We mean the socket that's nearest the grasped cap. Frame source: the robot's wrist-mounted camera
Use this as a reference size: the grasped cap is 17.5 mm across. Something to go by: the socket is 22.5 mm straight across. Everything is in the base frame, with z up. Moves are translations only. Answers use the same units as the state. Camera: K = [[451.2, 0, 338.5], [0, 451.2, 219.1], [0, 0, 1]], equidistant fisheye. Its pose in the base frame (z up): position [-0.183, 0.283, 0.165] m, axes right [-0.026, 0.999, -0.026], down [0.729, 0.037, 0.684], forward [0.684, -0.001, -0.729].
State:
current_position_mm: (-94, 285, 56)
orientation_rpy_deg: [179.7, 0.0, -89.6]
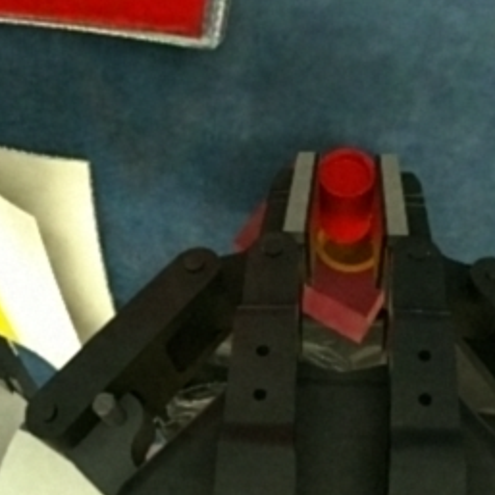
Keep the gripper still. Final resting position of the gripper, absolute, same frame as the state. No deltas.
(-94, 285, 56)
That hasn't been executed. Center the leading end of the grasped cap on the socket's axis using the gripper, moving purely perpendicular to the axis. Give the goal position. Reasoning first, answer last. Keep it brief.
Now at (-94, 285, 56)
Move by (1, 2, 3)
x: -94 + 1 = -93
y: 285 + 2 = 287
z: 56 + 3 = 59
So: (-93, 287, 59)
